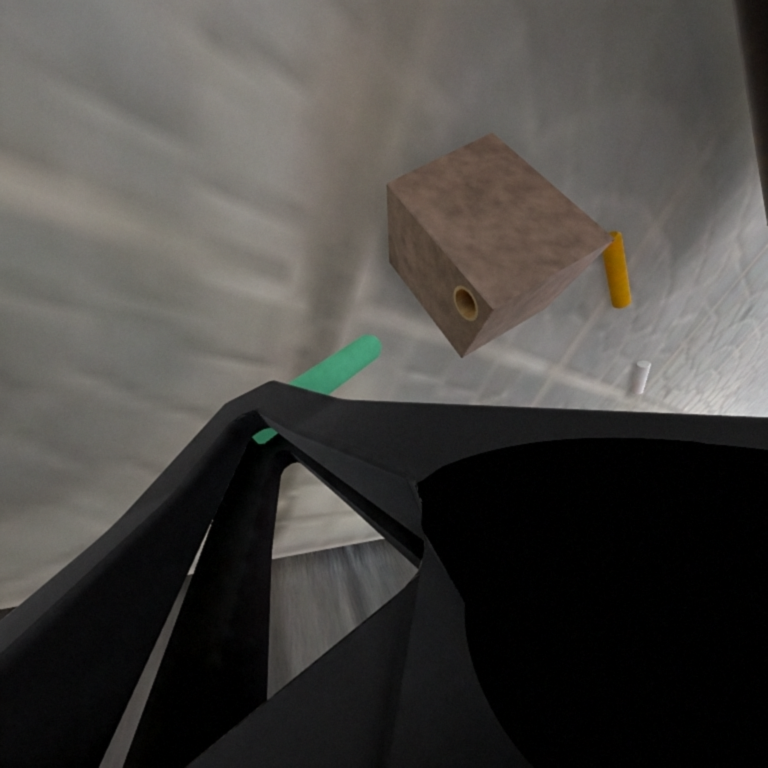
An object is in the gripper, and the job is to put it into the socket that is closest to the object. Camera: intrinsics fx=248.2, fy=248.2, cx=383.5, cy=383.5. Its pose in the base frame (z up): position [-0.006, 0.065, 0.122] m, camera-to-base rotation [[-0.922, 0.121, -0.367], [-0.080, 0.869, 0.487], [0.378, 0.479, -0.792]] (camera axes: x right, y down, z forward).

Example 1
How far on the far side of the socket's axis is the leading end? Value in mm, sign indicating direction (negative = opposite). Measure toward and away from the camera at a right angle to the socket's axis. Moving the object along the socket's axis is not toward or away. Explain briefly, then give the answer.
Leading end at (376, 342), socket at (465, 303)
Gap along the axis ≈ 30.8 mm
Pushed straight in, it lands at (454, 299)
Its miss has a component of 8.0 px away from the camera
Scale that way ≈ 1.6 px/mm
Offset = 8.0 / 1.6 = 5.0 mm
Answer: 5.0
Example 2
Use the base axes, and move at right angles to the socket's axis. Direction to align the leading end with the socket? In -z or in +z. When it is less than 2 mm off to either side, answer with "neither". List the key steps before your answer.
Move down in the image ≈ 3.1 mm, along [-0.39, 0.78, 0.49]
Move away from the camera ≈ -5.0 mm, along [-0.22, 0.43, -0.87]
z: 3.1 × 0.49 + -5.0 × -0.87 = 5.9 mm
Answer: +z
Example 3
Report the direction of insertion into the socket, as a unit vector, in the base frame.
[-0.89, -0.45, 0.00]
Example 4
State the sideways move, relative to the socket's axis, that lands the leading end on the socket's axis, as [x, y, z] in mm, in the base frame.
[-0.1, 0.3, 5.9]
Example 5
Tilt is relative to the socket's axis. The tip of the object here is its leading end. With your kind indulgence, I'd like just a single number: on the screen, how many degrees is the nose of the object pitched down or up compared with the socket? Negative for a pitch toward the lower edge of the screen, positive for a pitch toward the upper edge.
+5°
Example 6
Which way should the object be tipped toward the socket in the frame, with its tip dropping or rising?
dropping
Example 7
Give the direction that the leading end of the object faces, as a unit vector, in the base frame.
[-0.87, -0.36, -0.33]
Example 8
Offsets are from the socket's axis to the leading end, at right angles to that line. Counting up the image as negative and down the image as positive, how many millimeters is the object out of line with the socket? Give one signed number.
-3.1 mm
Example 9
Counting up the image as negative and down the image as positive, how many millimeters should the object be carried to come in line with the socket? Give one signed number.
+3.1 mm
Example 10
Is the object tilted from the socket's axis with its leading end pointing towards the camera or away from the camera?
Away
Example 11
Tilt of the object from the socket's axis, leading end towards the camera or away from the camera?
Away
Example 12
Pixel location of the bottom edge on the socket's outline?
(471, 317)
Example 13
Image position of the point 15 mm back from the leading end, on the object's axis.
(340, 367)
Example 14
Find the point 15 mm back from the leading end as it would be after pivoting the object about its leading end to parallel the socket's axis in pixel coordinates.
(335, 365)
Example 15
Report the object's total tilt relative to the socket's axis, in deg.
20
